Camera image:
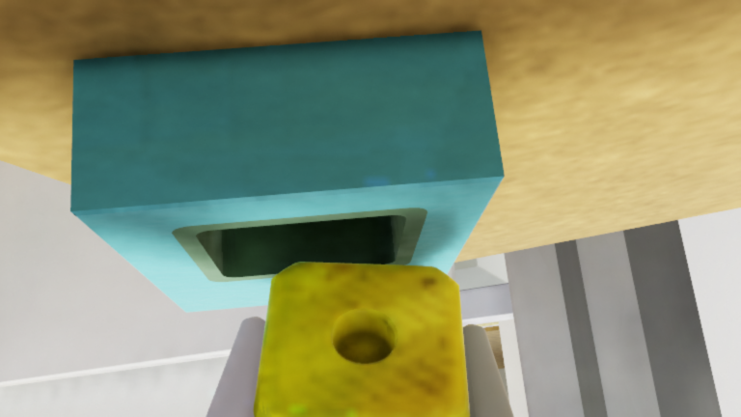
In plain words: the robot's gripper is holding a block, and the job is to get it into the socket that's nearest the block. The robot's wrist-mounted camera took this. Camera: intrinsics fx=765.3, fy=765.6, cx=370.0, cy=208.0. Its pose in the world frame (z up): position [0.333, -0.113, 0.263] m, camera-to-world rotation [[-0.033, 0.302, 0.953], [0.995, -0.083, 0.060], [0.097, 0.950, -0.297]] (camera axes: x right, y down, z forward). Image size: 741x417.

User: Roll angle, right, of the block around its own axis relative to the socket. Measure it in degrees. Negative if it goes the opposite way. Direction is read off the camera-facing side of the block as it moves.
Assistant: 1
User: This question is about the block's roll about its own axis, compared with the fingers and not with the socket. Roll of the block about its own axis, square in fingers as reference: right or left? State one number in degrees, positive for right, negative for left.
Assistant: -1
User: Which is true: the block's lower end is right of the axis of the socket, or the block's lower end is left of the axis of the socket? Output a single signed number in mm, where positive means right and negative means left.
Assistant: 10.8
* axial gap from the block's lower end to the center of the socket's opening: 12.6 mm
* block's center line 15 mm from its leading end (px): [362, 374]
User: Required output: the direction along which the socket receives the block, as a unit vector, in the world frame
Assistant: [0.00, 0.00, -1.00]
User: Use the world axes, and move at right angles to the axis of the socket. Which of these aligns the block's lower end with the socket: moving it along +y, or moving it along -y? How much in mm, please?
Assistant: 10.9 mm -y
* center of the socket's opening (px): [306, 249]
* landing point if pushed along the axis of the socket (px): [358, 257]
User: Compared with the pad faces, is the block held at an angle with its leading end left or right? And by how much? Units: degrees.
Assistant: 0 deg
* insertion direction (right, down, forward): [-0.10, -0.95, 0.30]
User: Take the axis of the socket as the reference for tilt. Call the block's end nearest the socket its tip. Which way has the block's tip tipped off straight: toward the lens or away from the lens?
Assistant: Away from the lens, by 28°.
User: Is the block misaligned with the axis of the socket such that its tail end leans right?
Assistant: no
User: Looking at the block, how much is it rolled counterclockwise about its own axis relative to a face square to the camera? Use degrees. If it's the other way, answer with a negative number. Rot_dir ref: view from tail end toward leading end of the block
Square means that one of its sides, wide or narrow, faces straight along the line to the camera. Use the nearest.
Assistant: 0
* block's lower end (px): [363, 314]
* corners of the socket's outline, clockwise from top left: [192, 231], [407, 213], [394, 263], [224, 278]
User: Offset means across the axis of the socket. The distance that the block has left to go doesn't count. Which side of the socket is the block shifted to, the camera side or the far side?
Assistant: The far side, 10.3 mm.
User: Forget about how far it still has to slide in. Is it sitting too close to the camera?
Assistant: No
